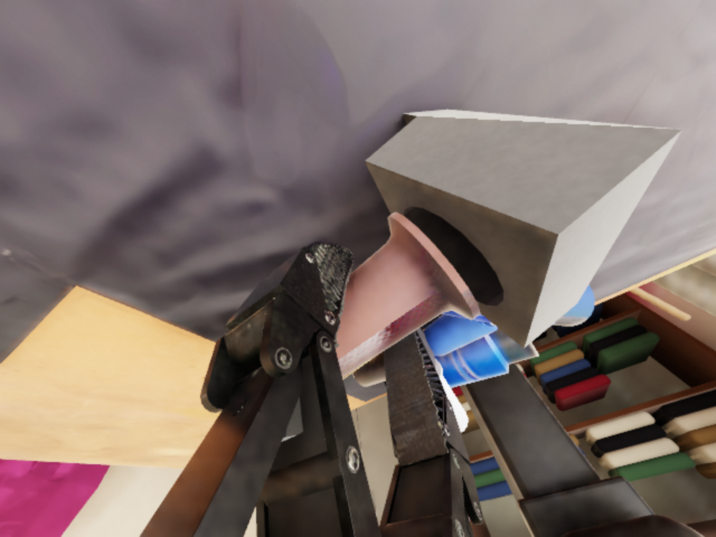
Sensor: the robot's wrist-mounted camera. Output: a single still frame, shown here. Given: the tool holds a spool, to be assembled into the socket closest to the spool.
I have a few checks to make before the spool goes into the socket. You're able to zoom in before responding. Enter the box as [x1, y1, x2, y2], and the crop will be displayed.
[280, 120, 570, 410]
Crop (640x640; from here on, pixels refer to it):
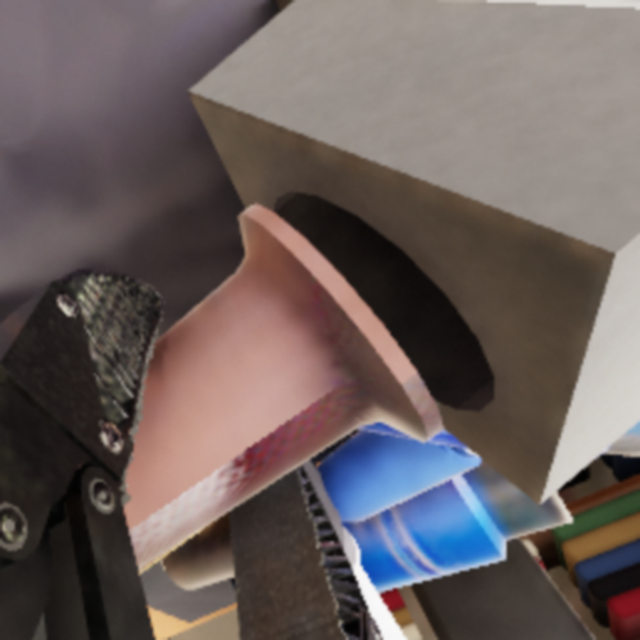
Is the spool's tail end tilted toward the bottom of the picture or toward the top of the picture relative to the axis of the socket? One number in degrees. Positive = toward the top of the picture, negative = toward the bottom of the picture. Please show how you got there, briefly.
Leading end at (335, 316)
50 mm back along its center line: (194, 421)
If it were straight, that would be at (199, 432)
The difference has a component of 11.3 px toward the top of the picture
At about 3.56 px/mm, that's 11.3 / 3.56 = 3.2 mm
Its tail end leans asin(3.2 / 50) = 4° that way, so its leading end points toward the bottom of the picture
Answer: 4
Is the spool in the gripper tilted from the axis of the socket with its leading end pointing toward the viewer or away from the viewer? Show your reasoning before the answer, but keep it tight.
If it were straight, the spool would be seen about 75° from end-on
It's seen about 81° from end-on
Its tail end leans 81 - 75 = 6° away from the viewer, so its leading end points toward the viewer
Answer: Toward
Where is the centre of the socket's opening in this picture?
(366, 303)
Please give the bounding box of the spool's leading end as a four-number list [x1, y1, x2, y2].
[250, 205, 443, 432]
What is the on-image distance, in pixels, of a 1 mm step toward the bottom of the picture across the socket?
3.6
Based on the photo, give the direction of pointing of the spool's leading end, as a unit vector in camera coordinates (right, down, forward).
[0.78, -0.61, -0.12]
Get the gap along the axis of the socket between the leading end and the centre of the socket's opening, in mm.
9.6 mm
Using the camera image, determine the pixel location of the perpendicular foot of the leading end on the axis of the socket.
(340, 325)
